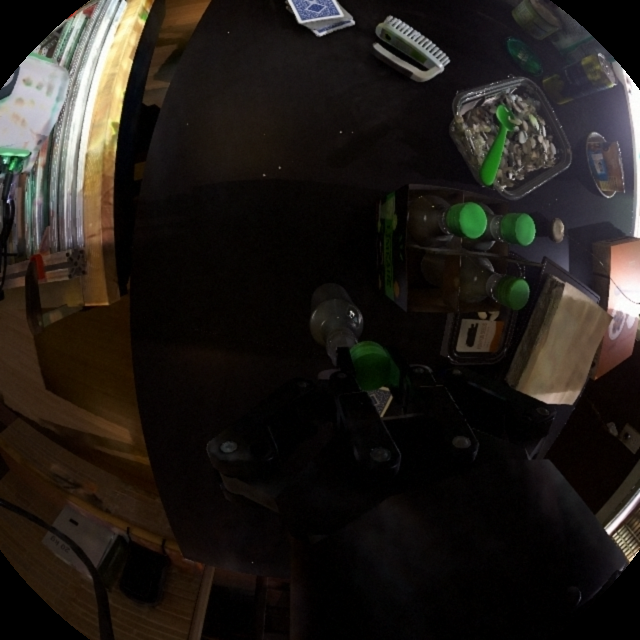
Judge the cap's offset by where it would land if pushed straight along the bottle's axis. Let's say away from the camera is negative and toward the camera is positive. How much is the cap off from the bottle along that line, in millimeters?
+4.4 mm
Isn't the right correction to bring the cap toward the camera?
No
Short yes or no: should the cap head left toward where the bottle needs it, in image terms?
Yes
